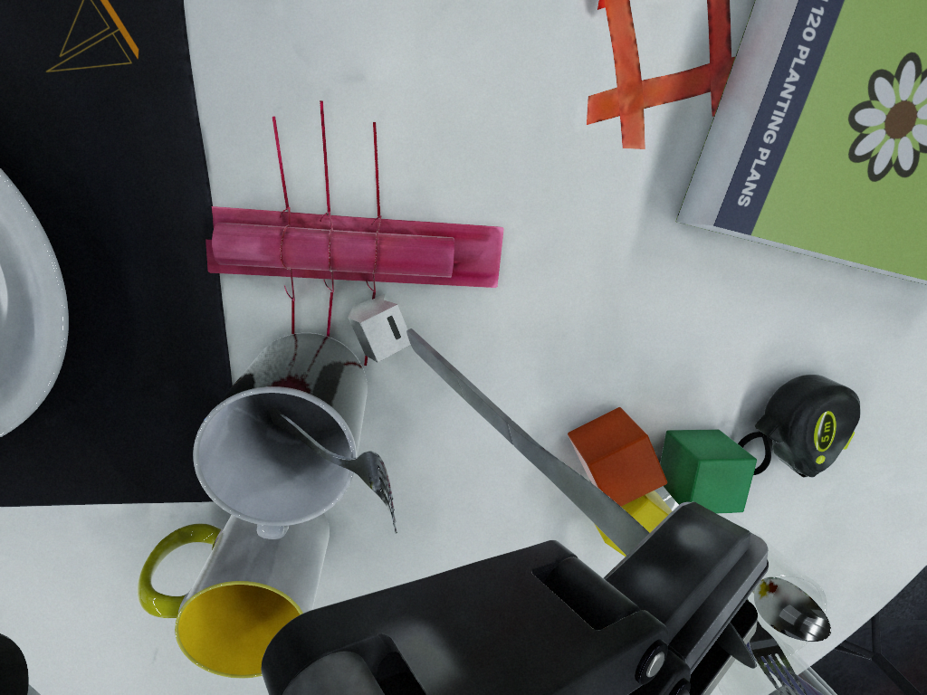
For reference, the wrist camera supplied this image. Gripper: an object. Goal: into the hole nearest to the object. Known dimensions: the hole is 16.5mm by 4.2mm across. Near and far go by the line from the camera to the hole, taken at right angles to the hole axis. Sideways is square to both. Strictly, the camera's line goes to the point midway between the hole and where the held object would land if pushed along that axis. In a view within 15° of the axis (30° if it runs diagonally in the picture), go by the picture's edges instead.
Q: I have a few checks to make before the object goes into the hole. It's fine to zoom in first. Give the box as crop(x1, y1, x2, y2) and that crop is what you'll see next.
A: crop(360, 290, 460, 390)
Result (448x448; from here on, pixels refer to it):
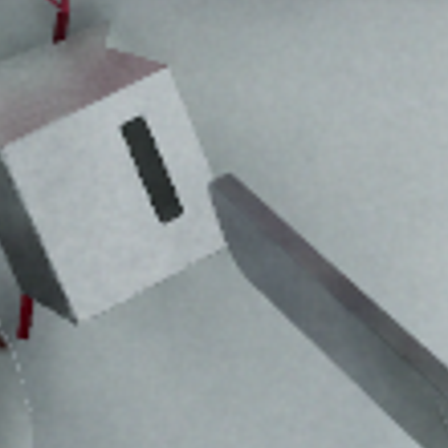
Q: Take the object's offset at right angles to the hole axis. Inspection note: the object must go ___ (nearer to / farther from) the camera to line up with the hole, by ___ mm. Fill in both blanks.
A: Farther from, 1.1 mm
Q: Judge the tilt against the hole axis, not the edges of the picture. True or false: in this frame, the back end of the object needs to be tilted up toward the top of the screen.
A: True
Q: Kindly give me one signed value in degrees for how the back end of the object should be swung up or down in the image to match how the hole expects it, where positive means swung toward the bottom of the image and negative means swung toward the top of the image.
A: -9°
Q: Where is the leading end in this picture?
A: (228, 216)
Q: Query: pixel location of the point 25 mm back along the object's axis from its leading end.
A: (301, 282)
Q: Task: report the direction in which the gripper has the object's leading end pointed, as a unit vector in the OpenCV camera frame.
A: [-0.44, -0.34, 0.83]
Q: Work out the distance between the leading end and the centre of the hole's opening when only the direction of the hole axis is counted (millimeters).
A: 30.8
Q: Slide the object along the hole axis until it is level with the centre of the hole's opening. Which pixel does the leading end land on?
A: (140, 179)
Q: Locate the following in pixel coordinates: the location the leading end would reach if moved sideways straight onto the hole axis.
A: (240, 206)
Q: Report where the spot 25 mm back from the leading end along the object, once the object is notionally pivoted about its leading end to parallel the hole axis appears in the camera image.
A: (312, 252)
